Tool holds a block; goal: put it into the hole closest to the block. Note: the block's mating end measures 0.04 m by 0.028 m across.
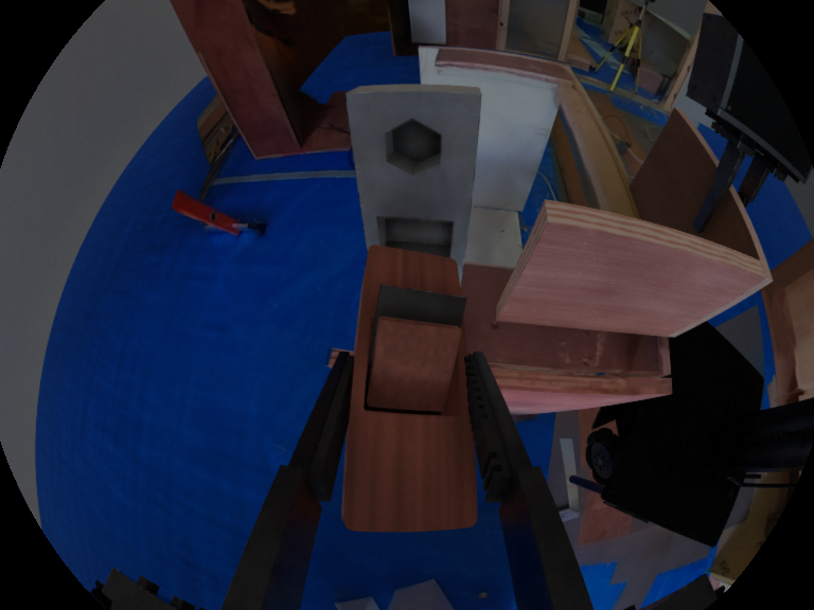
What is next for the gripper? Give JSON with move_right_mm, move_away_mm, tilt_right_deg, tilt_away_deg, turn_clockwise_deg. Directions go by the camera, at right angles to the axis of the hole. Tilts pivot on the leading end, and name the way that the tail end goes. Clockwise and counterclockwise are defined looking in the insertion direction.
{"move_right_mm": 0.2, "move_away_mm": 3.2, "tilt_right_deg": -9, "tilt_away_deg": -3, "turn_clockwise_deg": -15}
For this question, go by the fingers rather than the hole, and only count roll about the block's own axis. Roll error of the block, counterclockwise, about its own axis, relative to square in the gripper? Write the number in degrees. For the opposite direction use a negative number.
-14
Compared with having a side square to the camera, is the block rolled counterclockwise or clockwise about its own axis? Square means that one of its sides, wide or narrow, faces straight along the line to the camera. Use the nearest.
Clockwise
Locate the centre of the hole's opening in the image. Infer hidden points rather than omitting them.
[414, 240]
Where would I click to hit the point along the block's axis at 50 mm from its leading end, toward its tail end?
[405, 370]
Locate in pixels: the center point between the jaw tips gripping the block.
[411, 367]
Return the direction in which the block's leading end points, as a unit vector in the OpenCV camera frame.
[0.01, -0.82, 0.58]
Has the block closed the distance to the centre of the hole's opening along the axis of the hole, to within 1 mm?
No
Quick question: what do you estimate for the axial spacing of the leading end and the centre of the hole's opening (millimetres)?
29 mm
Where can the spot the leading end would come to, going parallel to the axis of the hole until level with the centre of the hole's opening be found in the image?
[415, 235]
